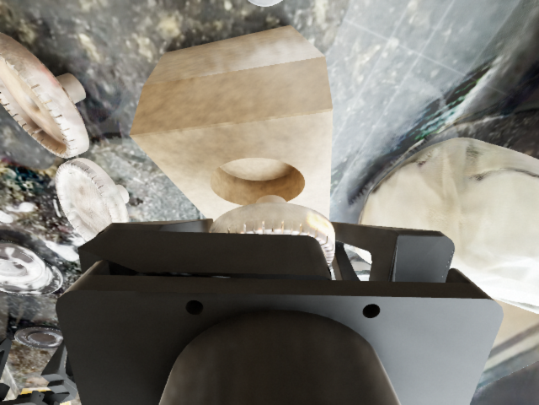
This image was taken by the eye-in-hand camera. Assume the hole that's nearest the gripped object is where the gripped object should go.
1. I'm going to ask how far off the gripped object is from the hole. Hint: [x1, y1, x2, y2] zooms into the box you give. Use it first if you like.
[160, 100, 390, 330]
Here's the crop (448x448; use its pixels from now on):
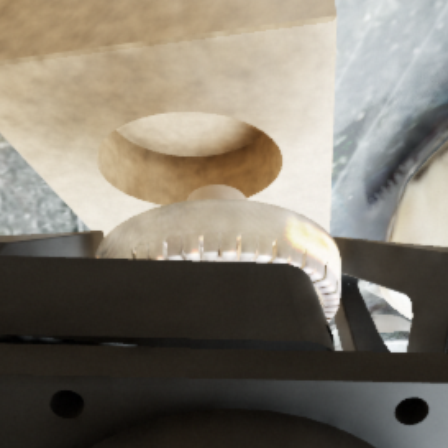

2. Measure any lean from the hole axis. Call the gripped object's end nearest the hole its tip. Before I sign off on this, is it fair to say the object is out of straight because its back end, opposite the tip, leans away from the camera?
No

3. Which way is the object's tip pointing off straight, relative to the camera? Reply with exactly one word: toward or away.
away

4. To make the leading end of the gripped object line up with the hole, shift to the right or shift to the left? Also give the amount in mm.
left, 8 mm

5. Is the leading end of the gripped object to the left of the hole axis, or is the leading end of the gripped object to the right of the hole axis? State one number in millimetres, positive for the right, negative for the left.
8
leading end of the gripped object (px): [216, 202]
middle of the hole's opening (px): [190, 167]
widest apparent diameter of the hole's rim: 186 px
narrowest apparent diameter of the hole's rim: 95 px
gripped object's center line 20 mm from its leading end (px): [217, 257]
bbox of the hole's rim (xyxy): [96, 112, 282, 207]
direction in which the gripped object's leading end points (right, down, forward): [-0.01, -0.81, 0.59]
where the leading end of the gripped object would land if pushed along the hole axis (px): [216, 165]
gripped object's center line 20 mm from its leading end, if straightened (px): [216, 261]
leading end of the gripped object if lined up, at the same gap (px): [189, 203]
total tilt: 9°
